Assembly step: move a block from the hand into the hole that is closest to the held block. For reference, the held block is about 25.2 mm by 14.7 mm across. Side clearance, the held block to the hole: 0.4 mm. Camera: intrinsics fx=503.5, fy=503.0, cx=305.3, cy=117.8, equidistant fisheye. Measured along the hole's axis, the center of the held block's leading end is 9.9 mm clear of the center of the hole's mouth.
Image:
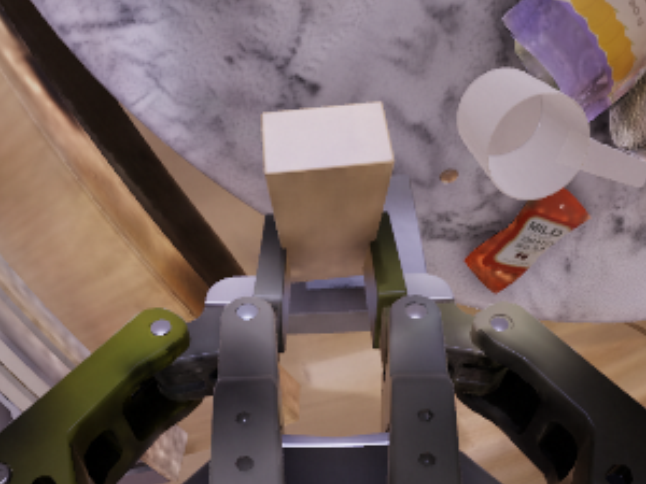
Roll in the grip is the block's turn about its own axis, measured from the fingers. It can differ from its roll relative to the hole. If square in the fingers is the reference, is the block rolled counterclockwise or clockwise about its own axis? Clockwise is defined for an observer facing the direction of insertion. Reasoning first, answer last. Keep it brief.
Across its leading end, its midline runs from [287, 262] to [364, 254]
Square in the fingers, that would run from [287, 258] to [364, 257]
So it's rolled about 5° counterclockwise
Answer: counterclockwise
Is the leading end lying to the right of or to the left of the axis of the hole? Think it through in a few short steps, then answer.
Leading end at [326, 258], hole at [342, 268]
Gap along the axis ≈ 9.9 mm
Pushed straight in, it lands at [326, 272]
Its miss has a component of 15.8 px left
Scale that way ≈ 2.89 px/mm
Offset = 15.8 / 2.89 = 5.5 mm
Answer: left
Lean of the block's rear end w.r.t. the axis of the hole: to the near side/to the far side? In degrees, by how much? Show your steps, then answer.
Leading end at [326, 258]
50 mm back along its center line: [326, 192]
If it were straight, that would be at [322, 157]
The difference has a component of 32.5 px to the near side
At about 3.09 px/mm, that's 32.5 / 3.09 = 10.5 mm
Its rear end leans asin(10.5 / 50) = 12° that way, so its leading end points to the far side
Answer: near side, 12 deg
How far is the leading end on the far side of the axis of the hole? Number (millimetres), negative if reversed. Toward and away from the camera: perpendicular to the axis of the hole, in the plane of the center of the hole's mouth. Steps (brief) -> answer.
Leading end at [326, 258], hole at [342, 268]
Gap along the axis ≈ 9.9 mm
Pushed straight in, it lands at [326, 272]
Its miss has a component of 4.7 px to the near side
Scale that way ≈ 2.48 px/mm
Offset = 4.7 / 2.48 = 1.9 mm
Answer: -1.9
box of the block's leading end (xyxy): [286, 233, 367, 283]
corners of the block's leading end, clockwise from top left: [286, 241], [361, 233], [367, 275], [289, 283]
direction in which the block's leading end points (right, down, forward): [0.04, 0.57, 0.82]
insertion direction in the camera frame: [0.05, 0.73, 0.69]
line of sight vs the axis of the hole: 30 deg
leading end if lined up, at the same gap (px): [342, 253]
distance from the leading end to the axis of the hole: 5.8 mm
